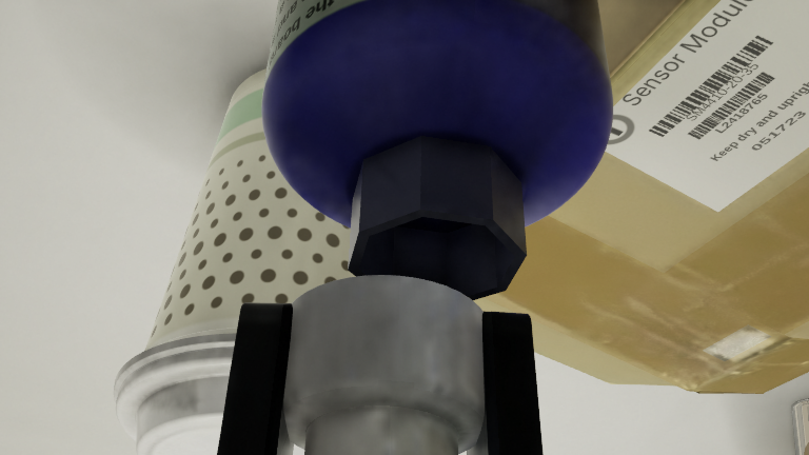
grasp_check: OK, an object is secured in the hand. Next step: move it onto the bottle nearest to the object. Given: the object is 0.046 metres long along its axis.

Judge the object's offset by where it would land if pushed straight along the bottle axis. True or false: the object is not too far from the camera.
False

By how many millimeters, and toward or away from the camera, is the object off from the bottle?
13 mm away from the camera.

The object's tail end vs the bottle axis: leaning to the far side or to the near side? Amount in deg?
0°
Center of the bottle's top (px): [436, 262]
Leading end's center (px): [386, 327]
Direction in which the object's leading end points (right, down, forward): [0.02, -0.81, 0.58]
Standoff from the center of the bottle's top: 3 mm
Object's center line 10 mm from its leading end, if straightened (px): [383, 393]
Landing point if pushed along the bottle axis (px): [386, 310]
